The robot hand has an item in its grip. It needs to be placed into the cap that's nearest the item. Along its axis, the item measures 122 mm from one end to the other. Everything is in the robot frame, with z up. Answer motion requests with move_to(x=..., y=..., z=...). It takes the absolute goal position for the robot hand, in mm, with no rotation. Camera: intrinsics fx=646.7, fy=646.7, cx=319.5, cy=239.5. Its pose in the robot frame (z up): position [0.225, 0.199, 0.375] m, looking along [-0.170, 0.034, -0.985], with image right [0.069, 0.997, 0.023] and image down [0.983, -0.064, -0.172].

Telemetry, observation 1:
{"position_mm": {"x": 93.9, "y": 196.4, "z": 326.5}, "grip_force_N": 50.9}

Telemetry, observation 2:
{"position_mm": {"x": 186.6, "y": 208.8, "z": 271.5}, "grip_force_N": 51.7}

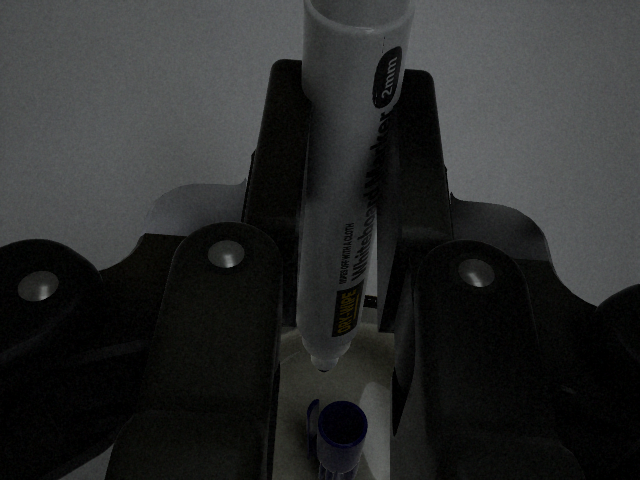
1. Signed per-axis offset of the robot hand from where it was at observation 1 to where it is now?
{"x": 92.7, "y": 12.4, "z": -55.0}
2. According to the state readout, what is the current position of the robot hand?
{"x": 186.6, "y": 208.8, "z": 271.5}
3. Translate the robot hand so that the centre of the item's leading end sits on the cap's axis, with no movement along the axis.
move_to(x=188.1, y=216.0, z=271.9)
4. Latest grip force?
51.7 N
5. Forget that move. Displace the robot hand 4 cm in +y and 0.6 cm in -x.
move_to(x=180.6, y=248.8, z=271.5)
